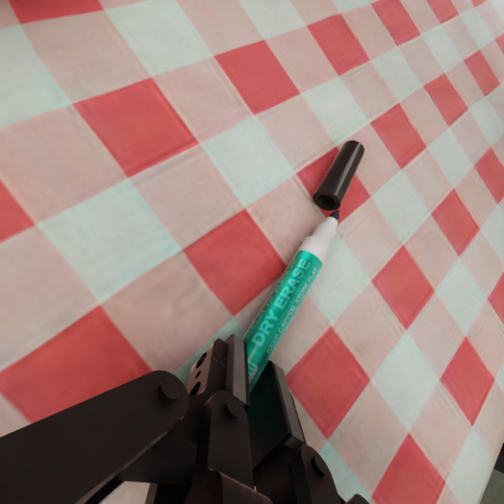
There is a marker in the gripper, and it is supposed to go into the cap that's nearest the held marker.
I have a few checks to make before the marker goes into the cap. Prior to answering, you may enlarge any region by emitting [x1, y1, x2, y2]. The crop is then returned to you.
[280, 160, 380, 260]
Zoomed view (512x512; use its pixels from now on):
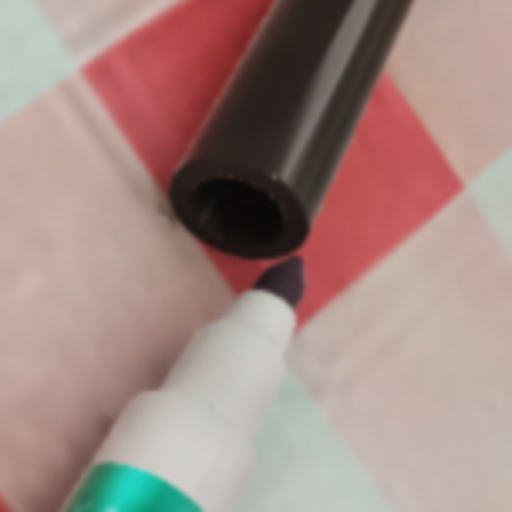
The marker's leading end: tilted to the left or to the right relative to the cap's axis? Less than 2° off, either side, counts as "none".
right
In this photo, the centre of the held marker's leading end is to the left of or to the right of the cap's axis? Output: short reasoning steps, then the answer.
Leading end at [297, 258], cap at [236, 213]
Gap along the axis ≈ 0.9 mm
Pushed straight in, it lands at [300, 252]
Its miss has a component of 75.5 px to the right
Scale that way ≈ 9.13 px/mm
Offset = 75.5 / 9.13 = 8.3 mm
=> right
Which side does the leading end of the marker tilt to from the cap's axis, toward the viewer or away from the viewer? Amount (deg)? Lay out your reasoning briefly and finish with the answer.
If it were straight, the marker would be seen about 54° from end-on
It's seen about 52° from end-on
Its back end leans 54 - 52 = 2° toward the viewer, so its leading end points away from the viewer
=> 2° away
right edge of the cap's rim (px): [282, 233]
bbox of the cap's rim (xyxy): [189, 178, 283, 246]
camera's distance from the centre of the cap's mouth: 15.3 cm
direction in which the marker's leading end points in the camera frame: [0.54, -0.76, 0.35]
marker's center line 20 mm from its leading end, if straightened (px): [228, 400]
